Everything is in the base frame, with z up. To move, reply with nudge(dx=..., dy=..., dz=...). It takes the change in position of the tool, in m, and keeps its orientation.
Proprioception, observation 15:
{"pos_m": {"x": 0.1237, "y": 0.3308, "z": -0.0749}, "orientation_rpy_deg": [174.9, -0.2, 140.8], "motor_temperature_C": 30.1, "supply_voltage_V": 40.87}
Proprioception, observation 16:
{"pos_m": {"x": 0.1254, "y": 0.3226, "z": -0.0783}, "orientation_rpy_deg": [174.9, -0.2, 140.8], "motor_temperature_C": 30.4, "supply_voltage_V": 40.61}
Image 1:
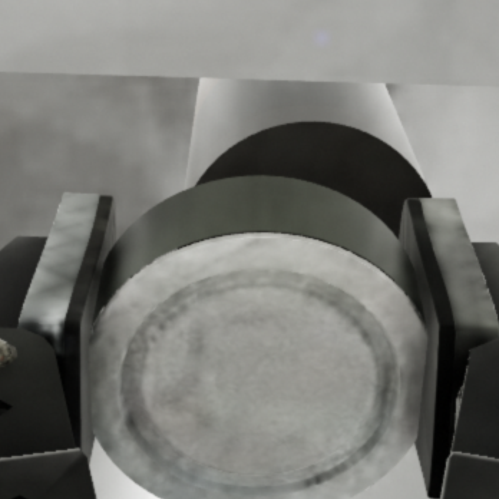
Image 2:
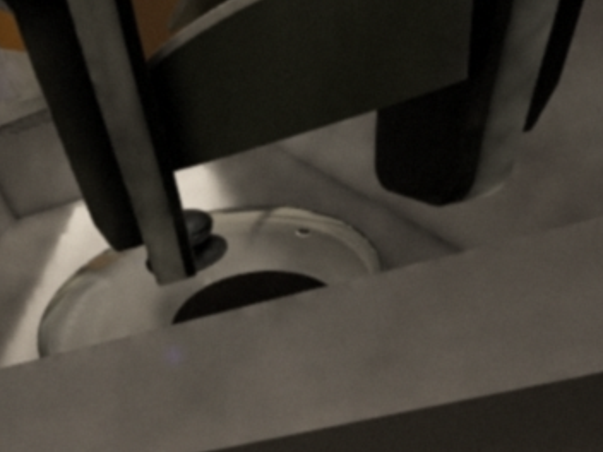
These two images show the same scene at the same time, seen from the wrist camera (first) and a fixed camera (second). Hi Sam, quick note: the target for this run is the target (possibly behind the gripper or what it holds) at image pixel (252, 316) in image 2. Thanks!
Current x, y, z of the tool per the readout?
{"x": 0.1254, "y": 0.3226, "z": -0.0783}
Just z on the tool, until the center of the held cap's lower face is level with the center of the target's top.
nudge(dx=0.0000, dy=0.0000, dz=-0.0376)
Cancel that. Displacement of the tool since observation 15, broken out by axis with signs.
{"x": 0.0017, "y": -0.0082, "z": -0.0034}
